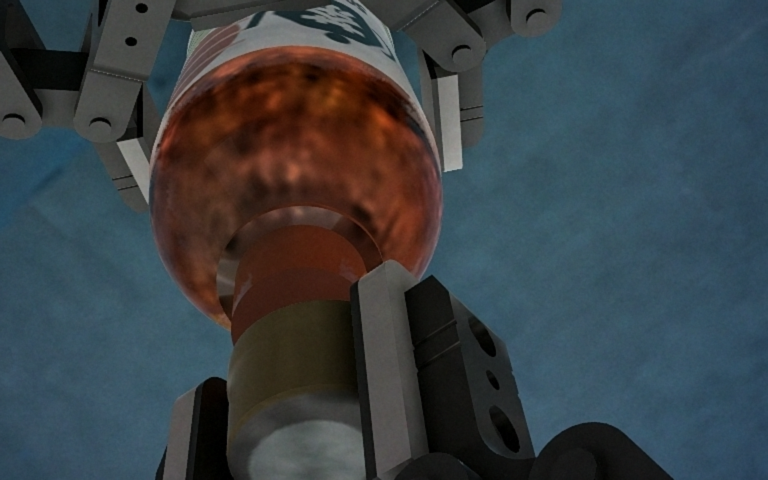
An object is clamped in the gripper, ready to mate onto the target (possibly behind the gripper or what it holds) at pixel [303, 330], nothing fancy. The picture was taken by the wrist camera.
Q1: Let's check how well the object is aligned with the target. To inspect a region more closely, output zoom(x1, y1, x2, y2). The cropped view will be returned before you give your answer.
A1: zoom(140, 120, 500, 480)
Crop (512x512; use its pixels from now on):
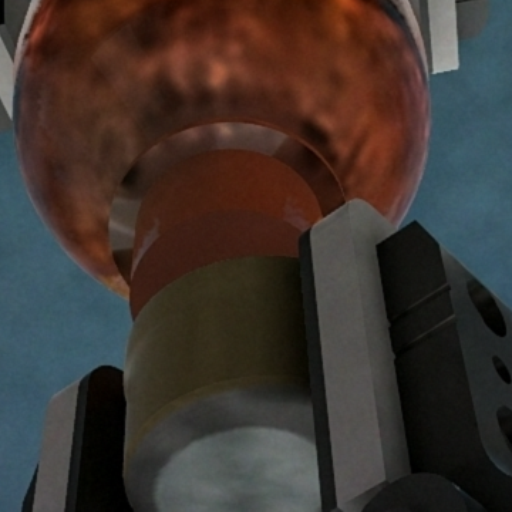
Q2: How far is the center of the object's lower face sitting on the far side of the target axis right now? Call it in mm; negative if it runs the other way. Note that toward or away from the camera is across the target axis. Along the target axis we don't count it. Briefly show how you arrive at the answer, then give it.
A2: Leading end at [265, 356], target at [232, 299]
Gap along the axis ≈ 15.1 mm
Pushed straight on, it lands at [259, 286]
Its miss has a component of 11.8 px closer to the camera
Scale that way ≈ 7.0 px/mm
Offset = 11.8 / 7.0 = 1.7 mm
So: -1.7
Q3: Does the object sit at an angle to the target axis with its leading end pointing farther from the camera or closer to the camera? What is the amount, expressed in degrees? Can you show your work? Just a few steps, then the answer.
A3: If it were straight, the object would be seen about 34° from end-on
It's seen about 46° from end-on
Its rear end leans 46 - 34 = 12° farther from the camera, so its leading end points closer to the camera
So: Closer, 12°
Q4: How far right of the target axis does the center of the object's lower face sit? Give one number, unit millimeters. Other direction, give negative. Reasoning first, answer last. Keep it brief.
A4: Leading end at [265, 356], target at [232, 299]
Gap along the axis ≈ 15.1 mm
Pushed straight on, it lands at [259, 286]
Its miss has a component of 27.4 px right
Scale that way ≈ 8.22 px/mm
Offset = 27.4 / 8.22 = 3.3 mm
So: 3.3
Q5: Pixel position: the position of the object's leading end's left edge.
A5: [126, 363]
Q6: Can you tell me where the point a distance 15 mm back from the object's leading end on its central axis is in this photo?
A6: [268, 463]
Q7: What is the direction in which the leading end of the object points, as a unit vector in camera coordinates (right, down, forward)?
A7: [-0.07, -0.62, 0.78]
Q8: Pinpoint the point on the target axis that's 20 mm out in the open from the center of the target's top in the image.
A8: [237, 397]
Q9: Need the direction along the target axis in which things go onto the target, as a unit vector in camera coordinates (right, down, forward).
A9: [-0.10, -0.44, 0.89]
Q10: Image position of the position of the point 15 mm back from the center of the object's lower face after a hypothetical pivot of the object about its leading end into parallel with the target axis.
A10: [271, 440]
